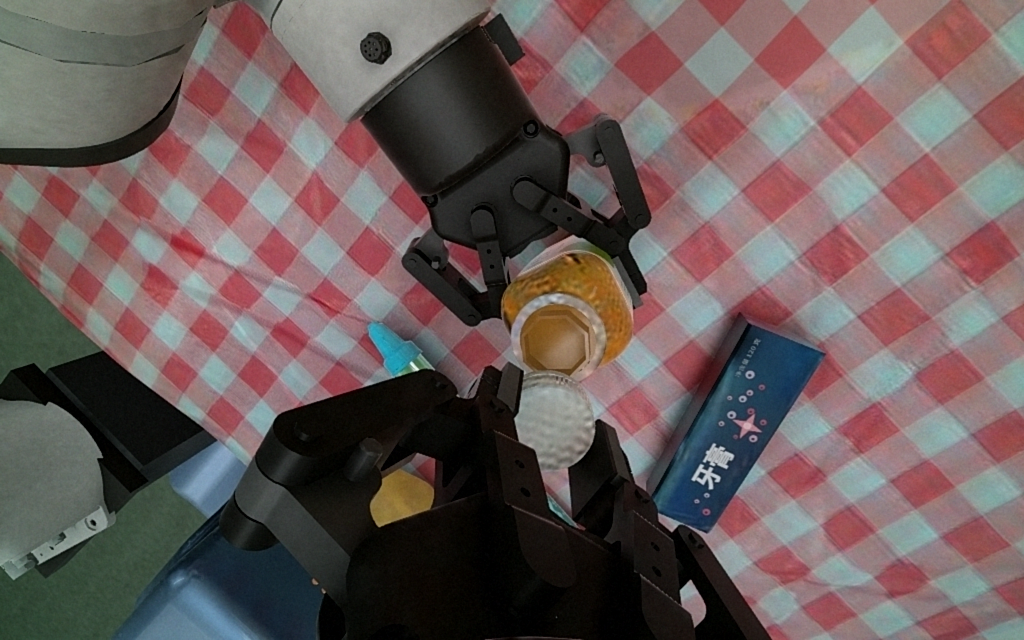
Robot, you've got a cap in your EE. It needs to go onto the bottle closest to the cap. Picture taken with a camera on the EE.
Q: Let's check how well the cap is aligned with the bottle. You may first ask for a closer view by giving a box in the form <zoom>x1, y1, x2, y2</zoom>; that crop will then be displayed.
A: <zoom>420, 310, 670, 560</zoom>
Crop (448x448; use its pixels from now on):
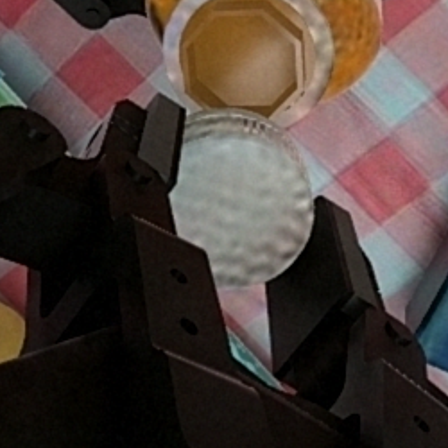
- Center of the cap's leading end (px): (224, 185)
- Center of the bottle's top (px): (241, 68)
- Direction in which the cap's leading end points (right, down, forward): [0.05, -0.27, 0.96]
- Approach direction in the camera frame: [0.19, -0.26, 0.95]
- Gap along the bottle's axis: 23.6 mm
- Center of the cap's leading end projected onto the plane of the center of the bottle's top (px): (237, 141)
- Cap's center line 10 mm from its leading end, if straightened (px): (218, 206)
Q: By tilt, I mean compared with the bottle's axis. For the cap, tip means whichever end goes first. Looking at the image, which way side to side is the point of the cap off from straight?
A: Left
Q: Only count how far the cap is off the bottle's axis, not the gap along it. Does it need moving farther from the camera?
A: No.
